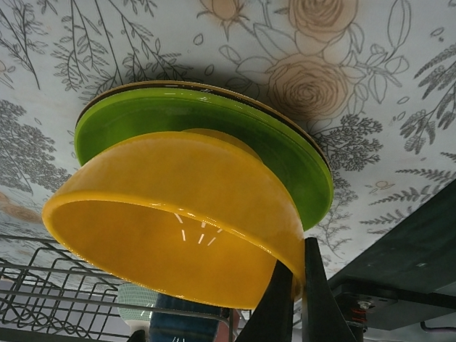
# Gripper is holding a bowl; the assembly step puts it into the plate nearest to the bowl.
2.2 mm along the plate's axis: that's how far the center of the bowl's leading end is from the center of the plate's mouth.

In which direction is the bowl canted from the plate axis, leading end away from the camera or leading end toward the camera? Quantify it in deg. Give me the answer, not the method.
Away, 0.6 degrees
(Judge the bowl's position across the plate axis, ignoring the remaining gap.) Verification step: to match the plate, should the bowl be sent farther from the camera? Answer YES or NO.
YES
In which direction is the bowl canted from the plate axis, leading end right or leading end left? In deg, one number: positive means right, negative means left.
4.9
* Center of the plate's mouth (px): (207, 189)
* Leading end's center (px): (217, 163)
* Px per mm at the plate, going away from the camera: 0.8
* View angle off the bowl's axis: 54.9 degrees
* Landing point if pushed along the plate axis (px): (218, 160)
